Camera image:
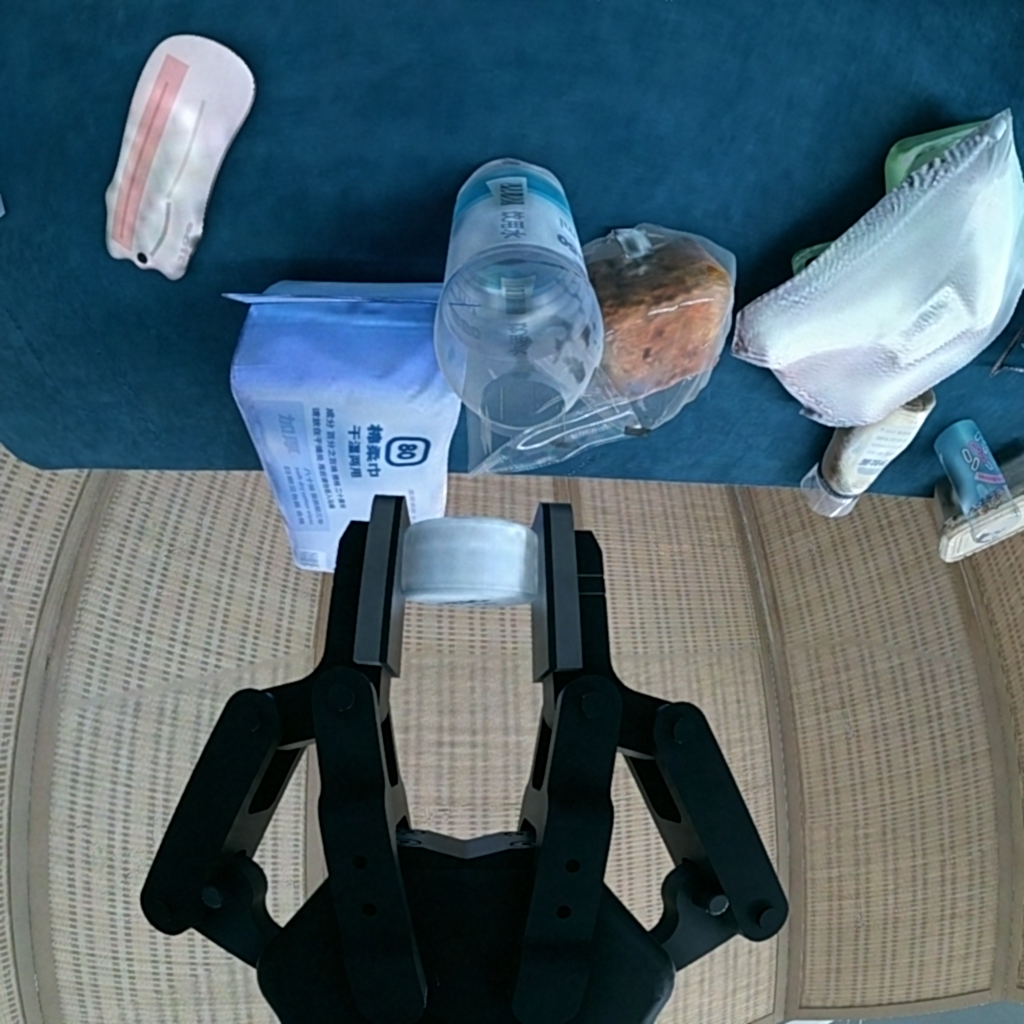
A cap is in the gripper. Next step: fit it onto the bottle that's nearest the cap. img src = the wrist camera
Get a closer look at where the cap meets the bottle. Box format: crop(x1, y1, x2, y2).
crop(220, 290, 580, 650)
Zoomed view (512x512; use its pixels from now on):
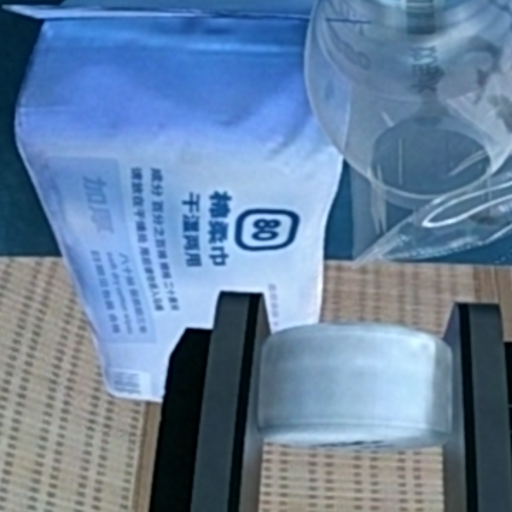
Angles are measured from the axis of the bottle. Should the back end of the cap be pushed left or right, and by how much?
Right, 2.0°
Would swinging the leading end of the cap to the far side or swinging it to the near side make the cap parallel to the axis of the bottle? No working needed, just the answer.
Far side
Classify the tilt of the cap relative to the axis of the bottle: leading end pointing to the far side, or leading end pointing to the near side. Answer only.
Near side
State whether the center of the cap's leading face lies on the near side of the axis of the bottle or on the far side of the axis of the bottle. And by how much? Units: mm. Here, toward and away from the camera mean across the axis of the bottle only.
10.2 mm to the near side
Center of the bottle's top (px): (433, 218)
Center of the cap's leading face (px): (356, 344)
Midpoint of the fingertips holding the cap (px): (356, 357)
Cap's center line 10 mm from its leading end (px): (354, 405)
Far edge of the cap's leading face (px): (362, 363)
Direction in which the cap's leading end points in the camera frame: [0.01, -0.96, 0.27]
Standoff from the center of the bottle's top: 33.5 mm
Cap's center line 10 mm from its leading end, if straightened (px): (356, 400)
